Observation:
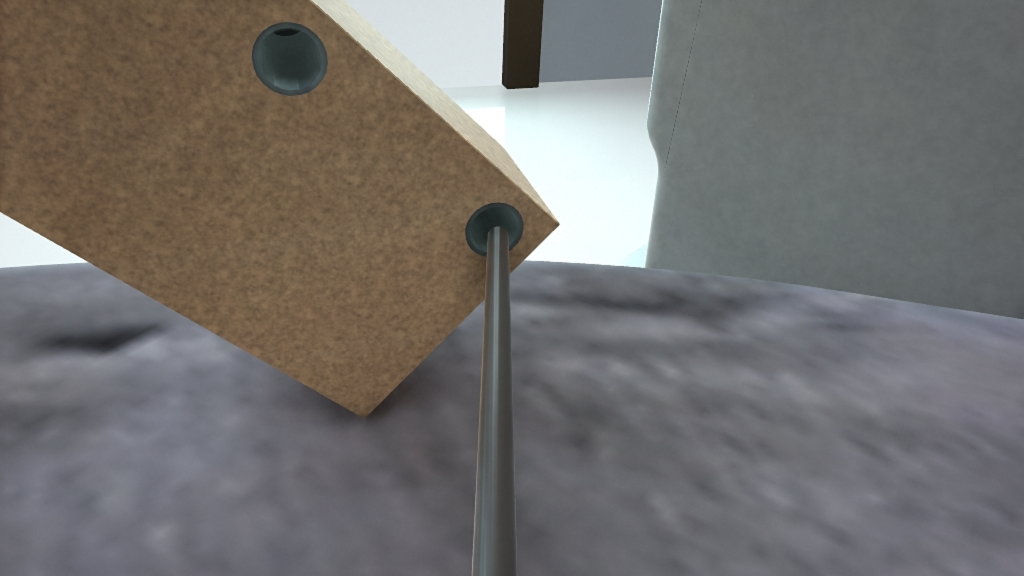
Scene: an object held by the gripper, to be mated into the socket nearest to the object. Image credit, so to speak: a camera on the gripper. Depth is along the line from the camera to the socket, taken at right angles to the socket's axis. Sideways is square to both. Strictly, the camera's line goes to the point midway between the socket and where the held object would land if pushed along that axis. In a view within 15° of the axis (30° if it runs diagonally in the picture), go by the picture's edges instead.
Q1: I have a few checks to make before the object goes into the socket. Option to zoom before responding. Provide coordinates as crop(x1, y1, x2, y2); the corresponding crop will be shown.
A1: crop(450, 190, 580, 320)
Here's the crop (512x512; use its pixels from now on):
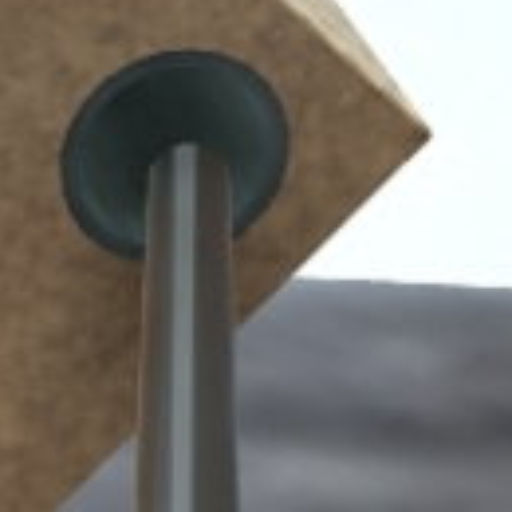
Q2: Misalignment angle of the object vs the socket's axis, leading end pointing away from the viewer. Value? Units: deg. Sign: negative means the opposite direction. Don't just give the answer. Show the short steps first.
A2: Leading end at (189,171)
20 mm back along its center line: (187,381)
If it were straight, that would be at (308,377)
The difference has a component of 47.9 px toward the viewer
At about 19.14 px/mm, that's 47.9 / 19.14 = 2.5 mm
Its rear end leans asin(2.5 / 20) = 7° that way, so its leading end points away from the viewer
So: 7
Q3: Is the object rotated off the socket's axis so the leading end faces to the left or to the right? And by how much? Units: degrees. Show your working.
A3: Leading end at (189,171)
20 mm back along its center line: (187,381)
If it were straight, that would be at (308,377)
The difference has a component of 106.3 px to the left
At about 23.26 px/mm, that's 106.3 / 23.26 = 4.6 mm
Its rear end leans asin(4.6 / 20) = 13° that way, so its leading end points to the right
So: right, 13°
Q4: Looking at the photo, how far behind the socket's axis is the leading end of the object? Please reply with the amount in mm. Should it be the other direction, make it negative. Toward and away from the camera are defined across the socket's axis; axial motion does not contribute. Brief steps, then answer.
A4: Leading end at (189,171), socket at (175,158)
Gap along the axis ≈ 0.7 mm
Pushed straight in, it lands at (185,164)
Its miss has a component of 10.6 px away from the viewer
Scale that way ≈ 17.78 px/mm
Offset = 10.6 / 17.78 = 0.6 mm
So: 0.6
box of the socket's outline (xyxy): [78, 66, 271, 247]
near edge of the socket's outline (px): (131,81)
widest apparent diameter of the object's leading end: 82 px
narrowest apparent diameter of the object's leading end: 73 px
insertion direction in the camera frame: [-0.27, -0.50, 0.82]
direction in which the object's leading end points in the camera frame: [-0.01, -0.51, 0.86]
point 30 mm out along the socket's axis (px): (362,484)
